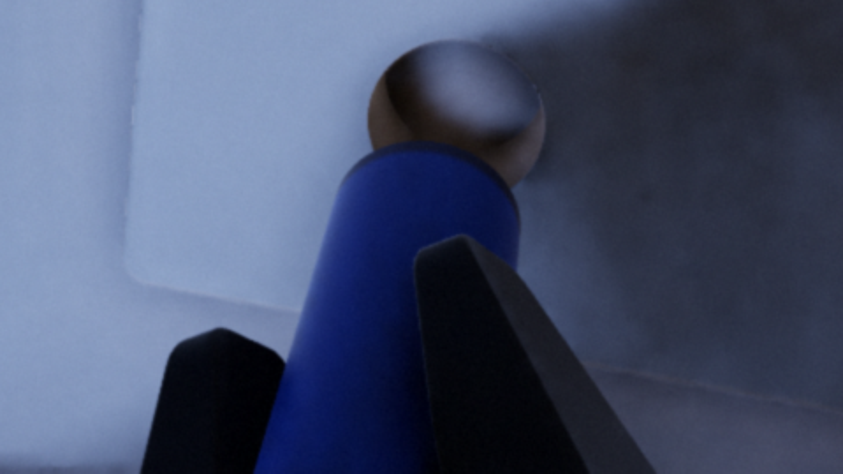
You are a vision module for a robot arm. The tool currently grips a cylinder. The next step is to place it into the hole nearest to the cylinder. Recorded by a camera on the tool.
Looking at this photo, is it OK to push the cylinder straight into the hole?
Not yet. Swing the cylinder's rear end 8° nearer to the camera, pivoting on its leading end. Move the cylinder 0.8 mm to the right and 2.5 mm nearer to the camera. Then guide it straight in.
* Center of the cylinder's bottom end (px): (426, 219)
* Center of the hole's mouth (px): (455, 124)
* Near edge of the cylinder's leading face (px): (443, 139)
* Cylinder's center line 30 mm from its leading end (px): (379, 453)
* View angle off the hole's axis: 22°
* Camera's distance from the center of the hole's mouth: 14.6 cm
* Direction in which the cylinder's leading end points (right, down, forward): [0.18, -0.47, 0.87]
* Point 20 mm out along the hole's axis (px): (437, 209)
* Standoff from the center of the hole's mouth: 17.0 mm
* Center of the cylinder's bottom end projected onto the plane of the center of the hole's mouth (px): (442, 145)
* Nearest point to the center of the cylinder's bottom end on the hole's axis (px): (440, 195)
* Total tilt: 8°
